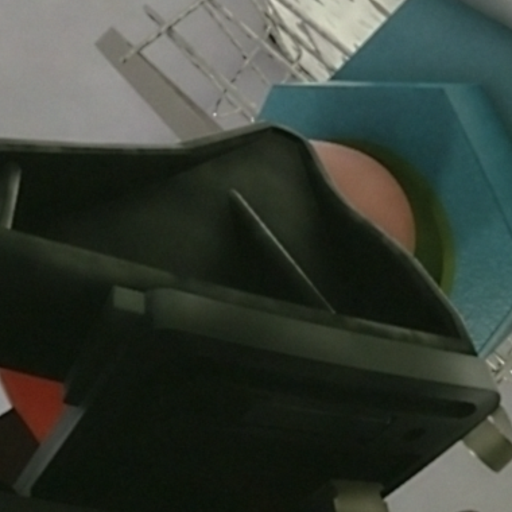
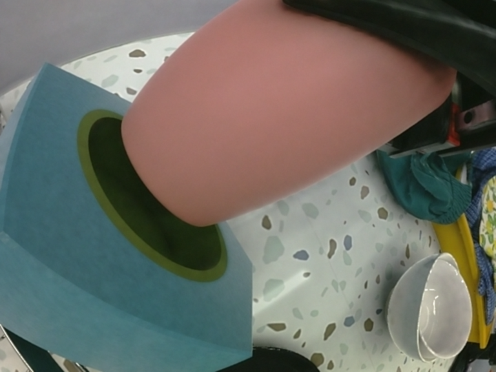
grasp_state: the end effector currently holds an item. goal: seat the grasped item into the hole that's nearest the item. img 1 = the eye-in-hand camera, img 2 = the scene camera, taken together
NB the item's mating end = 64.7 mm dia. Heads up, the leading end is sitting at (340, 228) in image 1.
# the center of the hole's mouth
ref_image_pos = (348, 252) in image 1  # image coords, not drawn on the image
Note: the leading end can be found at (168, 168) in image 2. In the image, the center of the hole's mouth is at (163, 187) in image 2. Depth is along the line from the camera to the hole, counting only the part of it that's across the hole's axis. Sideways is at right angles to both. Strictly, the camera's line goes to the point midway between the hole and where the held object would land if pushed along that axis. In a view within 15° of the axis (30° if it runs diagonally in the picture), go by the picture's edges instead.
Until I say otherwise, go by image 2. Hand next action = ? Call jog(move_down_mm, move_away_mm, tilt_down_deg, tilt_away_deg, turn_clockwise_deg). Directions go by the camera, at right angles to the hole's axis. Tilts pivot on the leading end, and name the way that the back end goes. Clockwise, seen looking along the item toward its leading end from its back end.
jog(3.9, -7.8, -3, 2, 0)
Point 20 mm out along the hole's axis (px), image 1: (314, 267)
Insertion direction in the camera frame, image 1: [0.67, -0.05, 0.74]
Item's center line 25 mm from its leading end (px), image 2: (221, 129)
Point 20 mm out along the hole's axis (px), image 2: (206, 151)
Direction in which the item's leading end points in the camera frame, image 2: [-0.83, 0.55, 0.09]
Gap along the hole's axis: 0.0034 m
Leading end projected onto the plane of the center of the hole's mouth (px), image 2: (161, 174)
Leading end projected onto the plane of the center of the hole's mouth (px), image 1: (345, 226)
